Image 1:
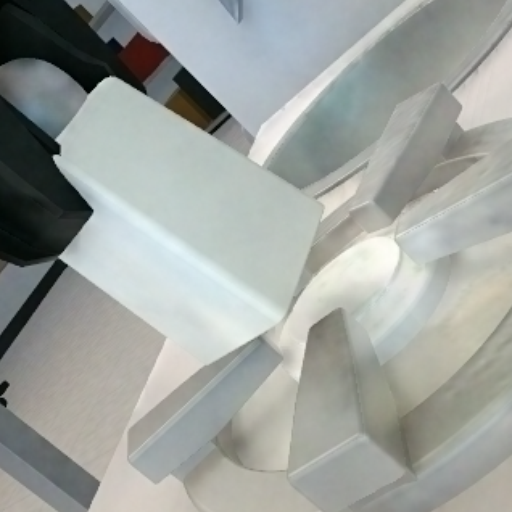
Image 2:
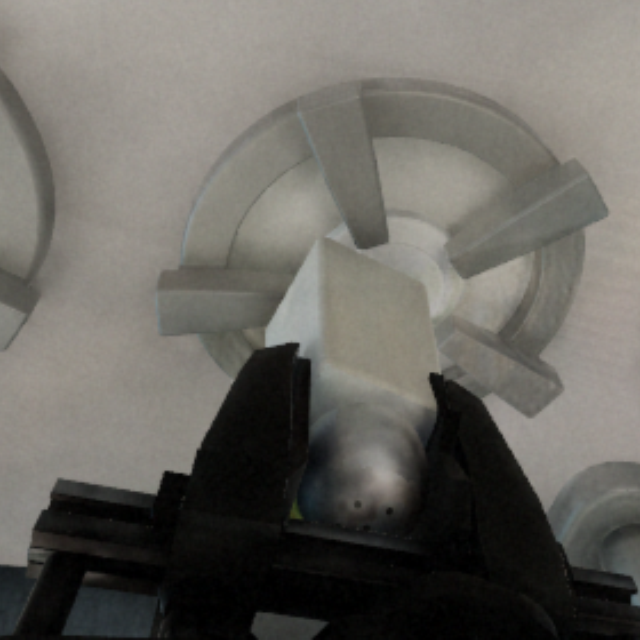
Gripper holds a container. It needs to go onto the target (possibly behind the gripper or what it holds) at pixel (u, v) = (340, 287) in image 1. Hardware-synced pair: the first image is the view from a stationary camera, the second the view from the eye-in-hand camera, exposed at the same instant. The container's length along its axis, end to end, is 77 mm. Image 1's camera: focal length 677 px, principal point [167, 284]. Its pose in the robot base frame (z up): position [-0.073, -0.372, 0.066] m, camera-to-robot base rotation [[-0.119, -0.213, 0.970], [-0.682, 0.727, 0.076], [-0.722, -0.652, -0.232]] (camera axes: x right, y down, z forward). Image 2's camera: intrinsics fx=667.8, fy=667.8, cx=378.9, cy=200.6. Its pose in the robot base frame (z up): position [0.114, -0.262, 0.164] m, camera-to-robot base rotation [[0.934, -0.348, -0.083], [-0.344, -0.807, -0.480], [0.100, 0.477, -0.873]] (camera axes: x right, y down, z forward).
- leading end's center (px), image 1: [264, 288]
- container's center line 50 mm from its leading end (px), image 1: [85, 167]
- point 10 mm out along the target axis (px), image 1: [313, 262]
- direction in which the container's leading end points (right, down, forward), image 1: [0.82, 0.54, 0.18]
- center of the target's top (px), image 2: [390, 292]
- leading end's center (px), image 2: [346, 309]
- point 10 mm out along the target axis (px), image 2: [393, 312]
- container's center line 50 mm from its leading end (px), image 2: [353, 422]
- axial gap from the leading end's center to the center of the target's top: 18.6 mm
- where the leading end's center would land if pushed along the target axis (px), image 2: [342, 272]
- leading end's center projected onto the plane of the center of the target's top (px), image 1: [317, 338]

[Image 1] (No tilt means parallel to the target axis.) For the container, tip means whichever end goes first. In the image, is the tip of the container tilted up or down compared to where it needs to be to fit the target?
up

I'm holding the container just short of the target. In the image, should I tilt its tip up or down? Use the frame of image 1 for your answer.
Down

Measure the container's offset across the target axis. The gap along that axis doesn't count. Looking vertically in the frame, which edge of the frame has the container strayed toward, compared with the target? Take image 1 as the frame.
The bottom edge

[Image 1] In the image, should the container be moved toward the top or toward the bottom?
Top

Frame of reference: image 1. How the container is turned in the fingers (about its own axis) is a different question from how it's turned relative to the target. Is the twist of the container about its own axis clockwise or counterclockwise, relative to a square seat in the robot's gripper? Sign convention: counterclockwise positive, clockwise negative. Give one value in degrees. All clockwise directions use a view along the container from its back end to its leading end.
-12.8

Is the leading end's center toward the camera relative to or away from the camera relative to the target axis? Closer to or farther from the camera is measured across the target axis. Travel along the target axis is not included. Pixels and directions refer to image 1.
toward

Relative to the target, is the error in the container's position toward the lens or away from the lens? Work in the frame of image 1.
Toward the lens

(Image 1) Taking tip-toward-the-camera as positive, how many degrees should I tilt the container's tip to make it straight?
-1.5 degrees
